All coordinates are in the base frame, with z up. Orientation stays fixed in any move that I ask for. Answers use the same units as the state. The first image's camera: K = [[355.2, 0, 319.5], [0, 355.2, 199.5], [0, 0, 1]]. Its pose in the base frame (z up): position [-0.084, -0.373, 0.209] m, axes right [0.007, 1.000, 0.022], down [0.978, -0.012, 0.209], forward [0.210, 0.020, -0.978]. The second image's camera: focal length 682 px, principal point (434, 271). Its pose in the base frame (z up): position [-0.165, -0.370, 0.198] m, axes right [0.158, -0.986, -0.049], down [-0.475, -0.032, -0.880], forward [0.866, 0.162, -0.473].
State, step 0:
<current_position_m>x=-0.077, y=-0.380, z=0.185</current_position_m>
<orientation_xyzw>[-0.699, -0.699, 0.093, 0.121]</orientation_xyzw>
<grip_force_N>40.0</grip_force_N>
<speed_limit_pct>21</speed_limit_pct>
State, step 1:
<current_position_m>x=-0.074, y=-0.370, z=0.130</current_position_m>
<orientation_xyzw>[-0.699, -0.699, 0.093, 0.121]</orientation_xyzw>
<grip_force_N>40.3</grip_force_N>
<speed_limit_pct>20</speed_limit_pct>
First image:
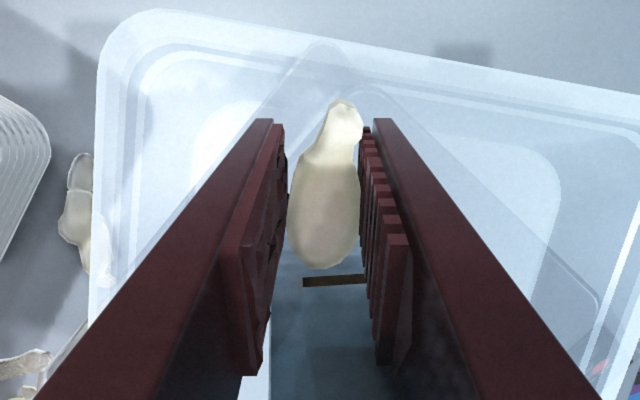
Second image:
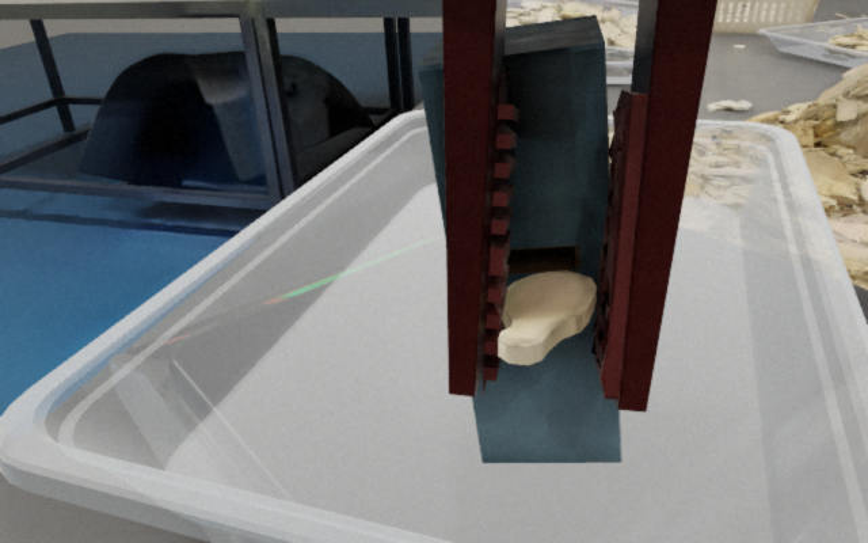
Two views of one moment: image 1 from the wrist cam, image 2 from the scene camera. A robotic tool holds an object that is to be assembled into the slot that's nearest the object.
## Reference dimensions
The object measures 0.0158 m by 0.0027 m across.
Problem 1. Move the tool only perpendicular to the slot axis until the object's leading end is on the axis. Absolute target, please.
x=-0.074, y=-0.365, z=0.132
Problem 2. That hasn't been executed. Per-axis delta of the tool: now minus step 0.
x=0.003, y=0.010, z=-0.055
